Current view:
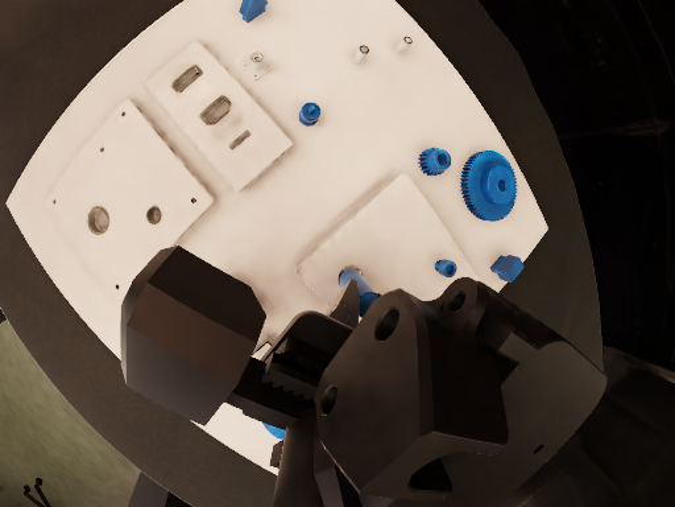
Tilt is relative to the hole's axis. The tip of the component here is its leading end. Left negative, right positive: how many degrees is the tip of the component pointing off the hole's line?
3°
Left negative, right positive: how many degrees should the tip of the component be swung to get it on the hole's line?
-3°
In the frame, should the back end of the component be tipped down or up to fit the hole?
up
